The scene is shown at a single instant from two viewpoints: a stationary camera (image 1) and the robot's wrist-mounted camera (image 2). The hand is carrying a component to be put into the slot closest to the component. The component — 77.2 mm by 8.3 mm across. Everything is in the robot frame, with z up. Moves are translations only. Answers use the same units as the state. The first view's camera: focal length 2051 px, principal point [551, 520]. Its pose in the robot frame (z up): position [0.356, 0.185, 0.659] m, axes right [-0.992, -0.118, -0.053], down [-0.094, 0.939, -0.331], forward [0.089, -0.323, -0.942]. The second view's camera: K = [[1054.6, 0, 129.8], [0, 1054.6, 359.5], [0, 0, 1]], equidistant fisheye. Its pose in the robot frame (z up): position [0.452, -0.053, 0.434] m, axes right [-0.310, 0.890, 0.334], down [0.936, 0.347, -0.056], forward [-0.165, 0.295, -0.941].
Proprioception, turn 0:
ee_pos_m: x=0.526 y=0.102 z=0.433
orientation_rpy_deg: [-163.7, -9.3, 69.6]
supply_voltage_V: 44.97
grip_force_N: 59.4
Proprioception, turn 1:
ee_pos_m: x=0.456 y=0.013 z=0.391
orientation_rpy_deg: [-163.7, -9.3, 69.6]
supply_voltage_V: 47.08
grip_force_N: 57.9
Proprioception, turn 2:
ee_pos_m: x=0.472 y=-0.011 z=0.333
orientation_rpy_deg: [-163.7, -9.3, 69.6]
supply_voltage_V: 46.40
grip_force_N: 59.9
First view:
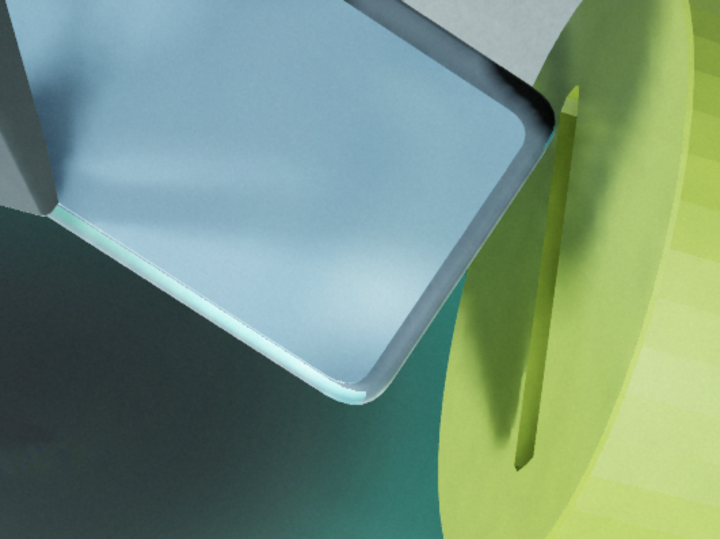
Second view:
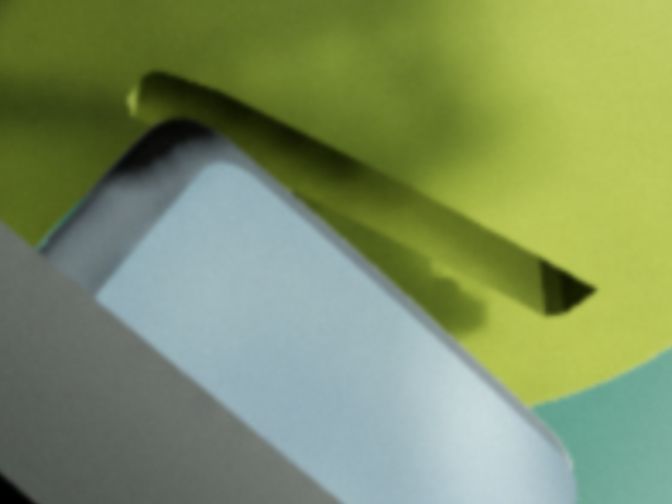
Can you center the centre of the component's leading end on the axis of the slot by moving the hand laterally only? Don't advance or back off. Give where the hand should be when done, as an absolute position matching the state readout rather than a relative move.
x=0.471 y=-0.012 z=0.334
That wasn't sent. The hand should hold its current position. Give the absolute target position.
x=0.472 y=-0.011 z=0.333
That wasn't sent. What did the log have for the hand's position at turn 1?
x=0.456 y=0.013 z=0.391
